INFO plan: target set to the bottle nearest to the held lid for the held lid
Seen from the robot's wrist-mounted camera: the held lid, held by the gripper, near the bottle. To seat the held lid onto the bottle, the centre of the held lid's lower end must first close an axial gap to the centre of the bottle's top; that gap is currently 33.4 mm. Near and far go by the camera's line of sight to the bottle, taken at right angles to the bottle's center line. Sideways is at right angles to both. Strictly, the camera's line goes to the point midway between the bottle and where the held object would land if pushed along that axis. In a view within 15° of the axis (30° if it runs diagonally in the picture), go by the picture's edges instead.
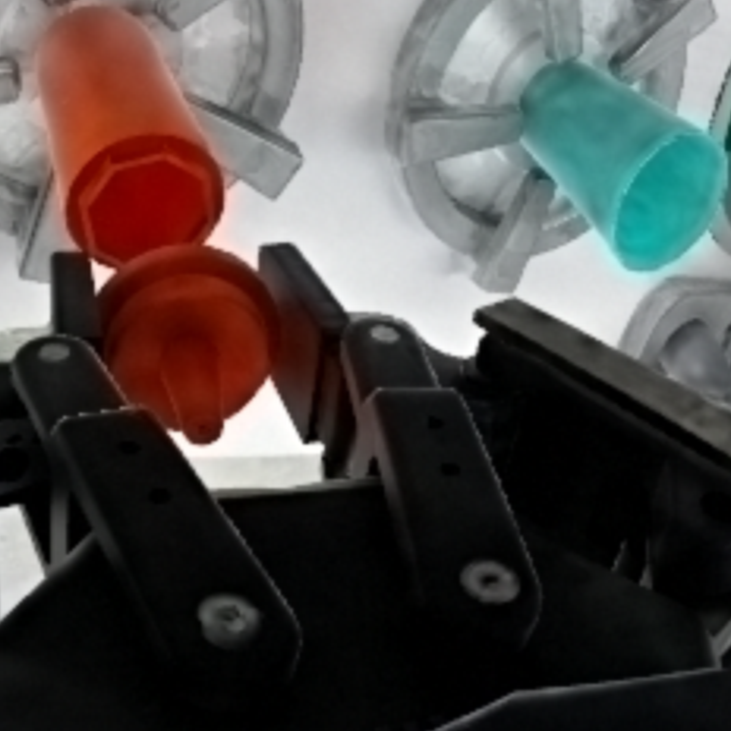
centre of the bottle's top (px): (149, 215)
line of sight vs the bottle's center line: 33.9 degrees
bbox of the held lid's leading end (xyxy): [84, 241, 274, 414]
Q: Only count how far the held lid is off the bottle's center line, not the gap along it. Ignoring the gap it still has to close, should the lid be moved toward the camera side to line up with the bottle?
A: Yes
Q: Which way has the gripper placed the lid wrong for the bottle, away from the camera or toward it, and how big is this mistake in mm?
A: Away from the camera, 3.9 mm.
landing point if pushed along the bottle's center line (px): (146, 233)
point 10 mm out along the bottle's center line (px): (159, 241)
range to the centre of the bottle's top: 18.9 cm
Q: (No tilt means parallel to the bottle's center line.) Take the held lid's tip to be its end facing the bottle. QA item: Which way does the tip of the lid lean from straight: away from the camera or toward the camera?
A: The tip leans 12.4° away from the camera.
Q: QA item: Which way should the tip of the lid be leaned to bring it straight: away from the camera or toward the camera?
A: The tip should be leaned 12.4° toward the camera.
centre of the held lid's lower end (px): (181, 332)
